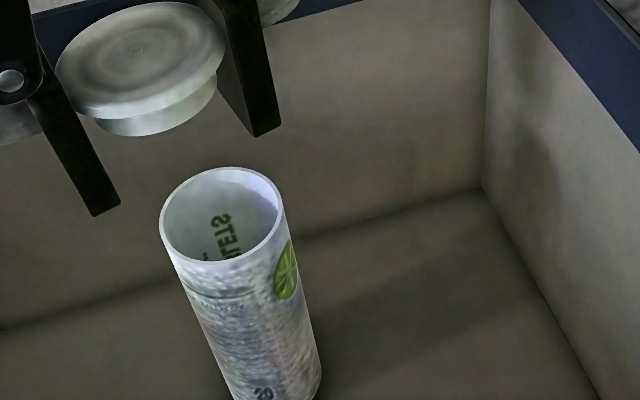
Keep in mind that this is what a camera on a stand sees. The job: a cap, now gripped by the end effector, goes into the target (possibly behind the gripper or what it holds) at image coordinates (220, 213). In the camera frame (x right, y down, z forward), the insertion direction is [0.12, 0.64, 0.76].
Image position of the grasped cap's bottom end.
(154, 91)
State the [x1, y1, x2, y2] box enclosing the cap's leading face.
[91, 51, 217, 136]
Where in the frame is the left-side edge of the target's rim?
(163, 233)
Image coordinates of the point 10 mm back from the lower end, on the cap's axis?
(138, 53)
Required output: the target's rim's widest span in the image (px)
118
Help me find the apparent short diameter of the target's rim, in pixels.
88
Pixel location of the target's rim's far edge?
(205, 173)
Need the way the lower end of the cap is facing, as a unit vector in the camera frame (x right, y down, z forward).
[0.17, 0.68, 0.72]
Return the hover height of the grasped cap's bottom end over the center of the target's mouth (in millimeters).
34.5
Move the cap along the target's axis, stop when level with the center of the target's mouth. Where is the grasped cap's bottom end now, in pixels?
(192, 196)
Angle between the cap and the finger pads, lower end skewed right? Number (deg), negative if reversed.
0.1
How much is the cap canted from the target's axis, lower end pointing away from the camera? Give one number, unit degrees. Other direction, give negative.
-4.2
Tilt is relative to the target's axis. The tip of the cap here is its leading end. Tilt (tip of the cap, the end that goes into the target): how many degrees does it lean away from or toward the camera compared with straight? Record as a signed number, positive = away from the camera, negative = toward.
-4.2°
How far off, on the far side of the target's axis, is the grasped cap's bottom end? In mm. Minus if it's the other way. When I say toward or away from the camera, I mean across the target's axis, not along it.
8.1
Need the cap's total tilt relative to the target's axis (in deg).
4.5
